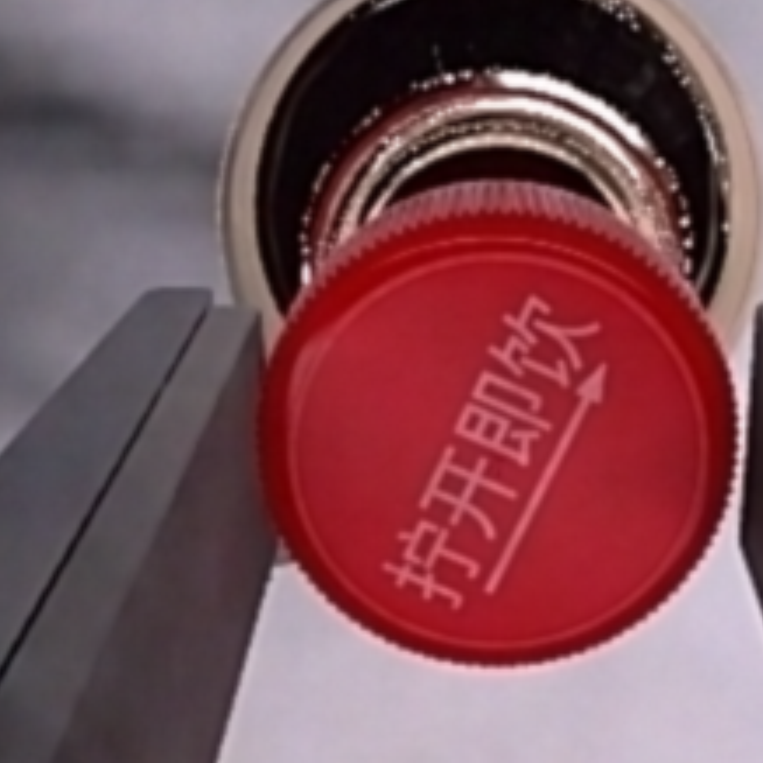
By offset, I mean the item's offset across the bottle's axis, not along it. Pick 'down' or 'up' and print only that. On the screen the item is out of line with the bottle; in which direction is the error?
down
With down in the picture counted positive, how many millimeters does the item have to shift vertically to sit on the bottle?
-6 mm
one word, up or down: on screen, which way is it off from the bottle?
down
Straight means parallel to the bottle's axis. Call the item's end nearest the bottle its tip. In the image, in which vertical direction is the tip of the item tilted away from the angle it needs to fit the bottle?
Up
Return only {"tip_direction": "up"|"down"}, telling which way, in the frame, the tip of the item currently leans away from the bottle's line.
{"tip_direction": "up"}
